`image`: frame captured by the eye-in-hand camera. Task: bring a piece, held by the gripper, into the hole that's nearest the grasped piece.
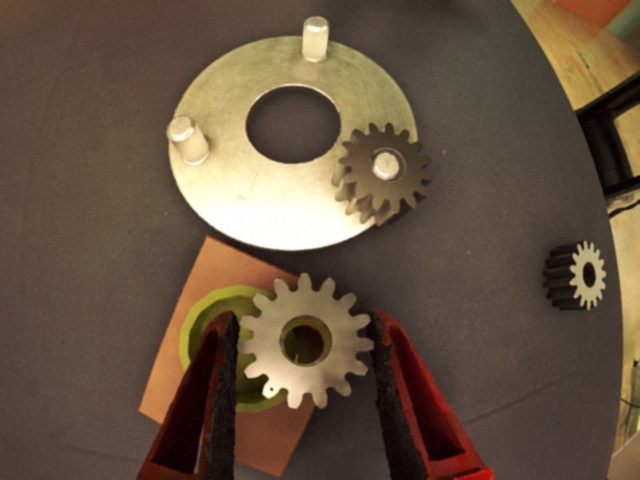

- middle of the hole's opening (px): (240, 351)
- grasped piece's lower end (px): (303, 344)
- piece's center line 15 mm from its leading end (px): (304, 342)
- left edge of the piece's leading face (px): (248, 343)
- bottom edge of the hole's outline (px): (242, 404)
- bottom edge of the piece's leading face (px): (304, 399)
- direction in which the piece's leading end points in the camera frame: [-0.07, 0.38, 0.92]
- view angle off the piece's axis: 3°
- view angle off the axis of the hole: 14°
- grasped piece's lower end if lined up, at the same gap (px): (237, 354)
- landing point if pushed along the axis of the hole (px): (303, 342)
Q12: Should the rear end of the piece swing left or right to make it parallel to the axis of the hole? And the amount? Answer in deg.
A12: 0°
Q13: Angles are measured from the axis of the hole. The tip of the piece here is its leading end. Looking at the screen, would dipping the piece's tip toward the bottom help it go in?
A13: No
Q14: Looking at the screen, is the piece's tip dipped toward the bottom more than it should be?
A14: Yes
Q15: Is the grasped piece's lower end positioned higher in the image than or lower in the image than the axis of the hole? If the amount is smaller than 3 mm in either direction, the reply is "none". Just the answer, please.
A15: higher
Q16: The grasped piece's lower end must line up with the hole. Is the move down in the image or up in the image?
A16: down
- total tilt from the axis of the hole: 12°
